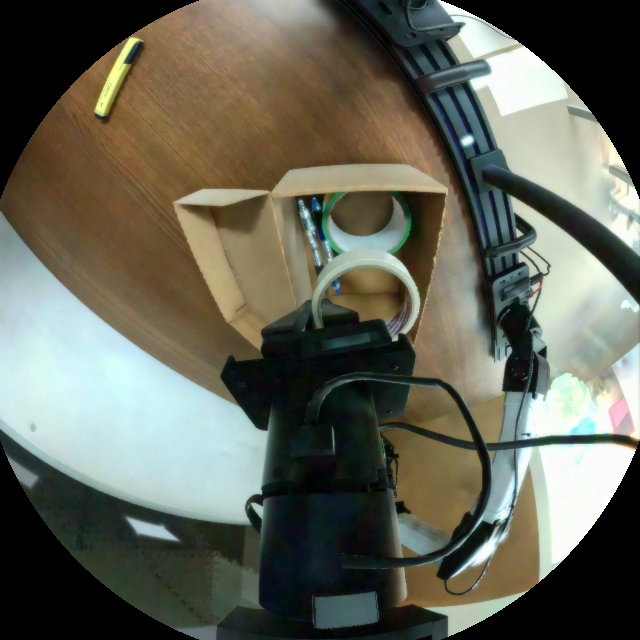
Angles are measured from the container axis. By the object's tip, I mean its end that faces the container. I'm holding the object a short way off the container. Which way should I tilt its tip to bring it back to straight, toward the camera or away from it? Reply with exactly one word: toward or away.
toward

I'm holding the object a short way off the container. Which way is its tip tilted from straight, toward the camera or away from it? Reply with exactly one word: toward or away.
away

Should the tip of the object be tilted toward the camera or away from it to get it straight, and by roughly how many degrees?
Toward the camera, 10.1°

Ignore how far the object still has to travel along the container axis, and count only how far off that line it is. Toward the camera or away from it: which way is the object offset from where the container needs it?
Away

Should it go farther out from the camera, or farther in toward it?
Farther in toward the camera, 2 mm.
